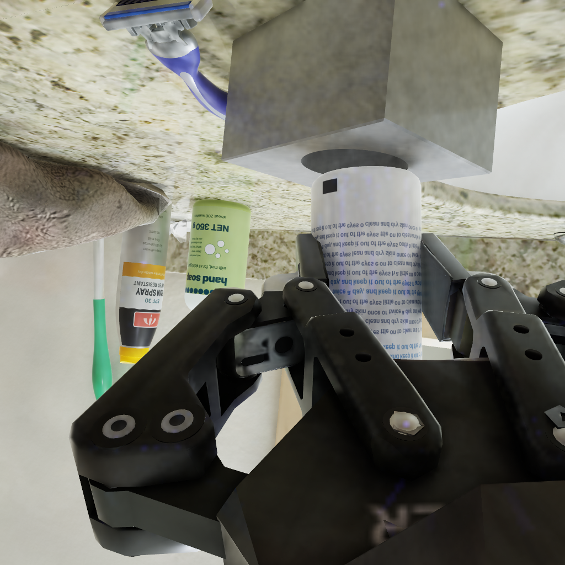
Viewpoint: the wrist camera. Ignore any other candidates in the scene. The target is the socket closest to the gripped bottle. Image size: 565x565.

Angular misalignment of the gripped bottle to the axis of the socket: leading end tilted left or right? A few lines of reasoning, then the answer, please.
Leading end at (365, 177)
30 mm back along its center line: (365, 263)
If it were straight, that would be at (357, 263)
The difference has a component of 7.9 px right
At about 2.92 px/mm, that's 7.9 / 2.92 = 2.7 mm
Its rear end leans asin(2.7 / 30) = 5° that way, so its leading end points left
Answer: left

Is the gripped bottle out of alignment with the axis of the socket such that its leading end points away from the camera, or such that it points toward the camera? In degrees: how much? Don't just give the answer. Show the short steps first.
If it were straight, the gripped bottle would be seen about 76° from end-on
It's seen about 76° from end-on
Its rear end leans 76 - 76 = 0°
Answer: 0°

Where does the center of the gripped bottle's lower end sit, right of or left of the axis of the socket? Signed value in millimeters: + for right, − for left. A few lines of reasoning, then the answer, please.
Leading end at (365, 177), socket at (353, 165)
Gap along the axis ≈ 5.7 mm
Pushed straight in, it lands at (366, 161)
Its miss has a component of 12.4 px right
Scale that way ≈ 2.84 px/mm
Offset = 12.4 / 2.84 = 4.4 mm
Answer: 4.4

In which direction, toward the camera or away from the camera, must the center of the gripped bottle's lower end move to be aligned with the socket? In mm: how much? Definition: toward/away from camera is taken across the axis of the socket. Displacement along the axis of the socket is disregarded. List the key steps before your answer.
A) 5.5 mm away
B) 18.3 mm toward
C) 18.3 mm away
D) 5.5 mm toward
Leading end at (365, 177), socket at (353, 165)
Gap along the axis ≈ 5.7 mm
Pushed straight in, it lands at (366, 161)
Its miss has a component of 4.3 px toward the camera
Scale that way ≈ 0.78 px/mm
Offset = 4.3 / 0.78 = 5.5 mm
Answer: A
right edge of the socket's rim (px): (407, 168)
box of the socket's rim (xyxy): [300, 148, 408, 178]
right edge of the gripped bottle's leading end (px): (417, 176)
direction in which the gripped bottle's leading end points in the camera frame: [0.01, -1.00, 0.04]
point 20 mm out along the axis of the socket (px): (348, 220)
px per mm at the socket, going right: 2.8
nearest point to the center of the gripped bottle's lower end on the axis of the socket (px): (352, 181)
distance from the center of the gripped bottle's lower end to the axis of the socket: 7.0 mm
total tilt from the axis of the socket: 5°
